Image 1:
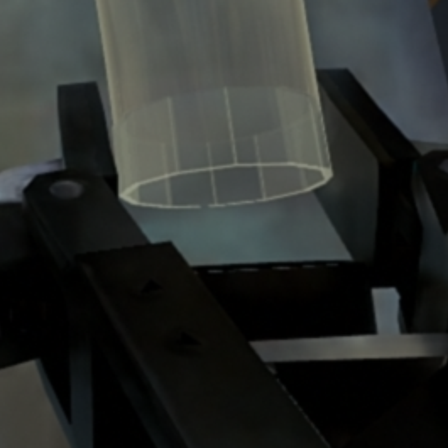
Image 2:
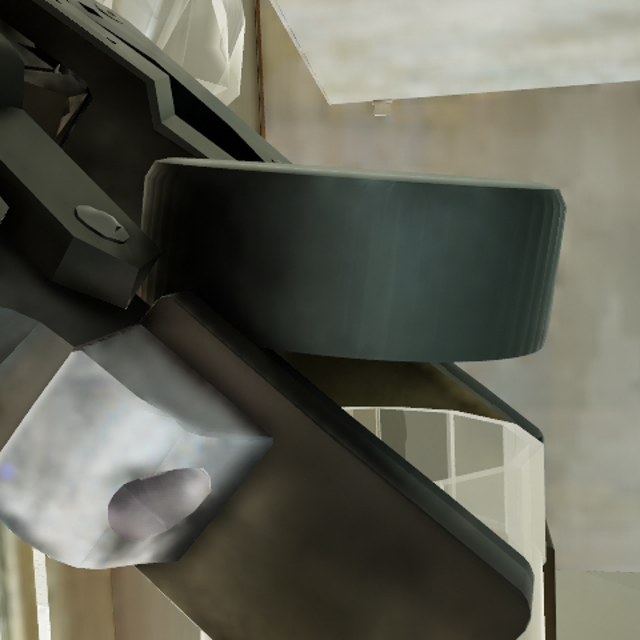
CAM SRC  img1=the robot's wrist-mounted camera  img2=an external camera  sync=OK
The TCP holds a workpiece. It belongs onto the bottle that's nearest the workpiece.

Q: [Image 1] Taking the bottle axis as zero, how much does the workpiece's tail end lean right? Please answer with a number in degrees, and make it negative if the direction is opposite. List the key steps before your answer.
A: Leading end at [232, 265]
10 mm back along its center line: [238, 331]
If it were straight, that would be at [241, 331]
The difference has a component of 2.5 px left
At about 6.52 px/mm, that's 2.5 / 6.52 = 0.4 mm
Its tail end leans asin(0.4 / 10) = 2° that way, so its leading end points right
So: -2
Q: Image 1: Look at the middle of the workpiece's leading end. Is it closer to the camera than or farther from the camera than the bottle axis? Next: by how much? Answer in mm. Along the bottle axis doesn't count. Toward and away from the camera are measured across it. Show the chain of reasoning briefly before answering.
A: Image 1: leading end at [232, 265], bottle at [224, 188]
Image 2: leading end at [333, 319], bottle at [361, 440]
Let g be the gap along the axis, d the offset away from image 1's camera, and s the offset to the right in image 1
s ≈ -0.4 mm
In image 1 it looks 12.2 mm out along the axis: 0.98 g + 0.18 d = 12.2
In image 2 it looks -2.4 mm across the axis (right is positive): 1.0 d = -2.4
Solving: g = 12.9 mm, d = -2.4 mm
So: 2.4 mm closer
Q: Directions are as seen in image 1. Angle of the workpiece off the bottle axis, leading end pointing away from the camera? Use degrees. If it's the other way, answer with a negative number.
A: -8
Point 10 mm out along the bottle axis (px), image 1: [233, 249]
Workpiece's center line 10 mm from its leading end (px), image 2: [343, 223]
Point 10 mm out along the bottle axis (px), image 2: [358, 345]
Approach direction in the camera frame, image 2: [0.05, 0.99, 0.10]
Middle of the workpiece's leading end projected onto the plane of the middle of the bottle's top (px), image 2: [337, 441]
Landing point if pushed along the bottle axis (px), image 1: [221, 185]
